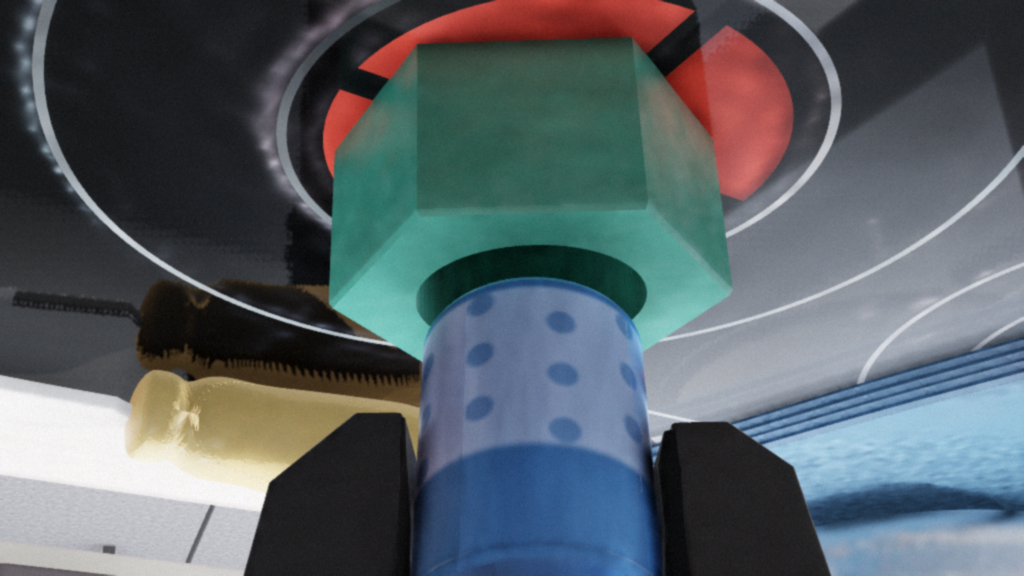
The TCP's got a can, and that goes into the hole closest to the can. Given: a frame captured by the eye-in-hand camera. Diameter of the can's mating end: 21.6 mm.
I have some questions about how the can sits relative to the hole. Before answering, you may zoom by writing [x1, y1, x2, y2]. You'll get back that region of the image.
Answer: [260, 16, 820, 576]
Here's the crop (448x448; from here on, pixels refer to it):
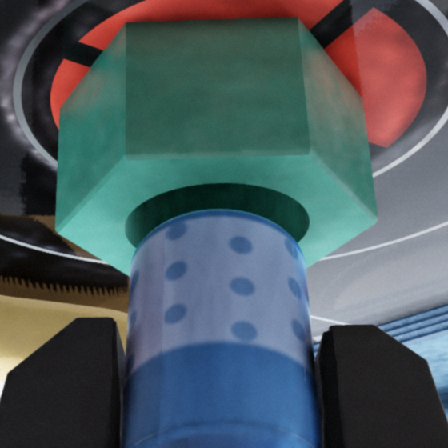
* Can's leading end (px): (217, 264)
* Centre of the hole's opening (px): (217, 228)
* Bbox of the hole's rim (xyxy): [124, 183, 308, 267]
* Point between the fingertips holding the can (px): (218, 339)
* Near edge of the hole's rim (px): (215, 183)
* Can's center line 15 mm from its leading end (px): (219, 365)
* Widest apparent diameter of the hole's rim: 185 px
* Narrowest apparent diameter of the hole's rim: 83 px
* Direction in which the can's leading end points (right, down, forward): [0.00, -0.73, 0.68]
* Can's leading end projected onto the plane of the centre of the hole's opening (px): (216, 229)
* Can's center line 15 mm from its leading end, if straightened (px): (222, 380)
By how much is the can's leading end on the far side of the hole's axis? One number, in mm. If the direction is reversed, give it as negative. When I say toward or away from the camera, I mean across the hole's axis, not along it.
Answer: +0.1
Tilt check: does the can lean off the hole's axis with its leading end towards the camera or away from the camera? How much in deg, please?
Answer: 16° away
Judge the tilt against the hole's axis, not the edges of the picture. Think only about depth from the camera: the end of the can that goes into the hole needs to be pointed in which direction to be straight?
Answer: Toward the camera
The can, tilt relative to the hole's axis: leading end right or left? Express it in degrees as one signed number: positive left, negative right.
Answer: -1
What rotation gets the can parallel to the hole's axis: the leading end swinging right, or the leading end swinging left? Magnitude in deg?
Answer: 1° left
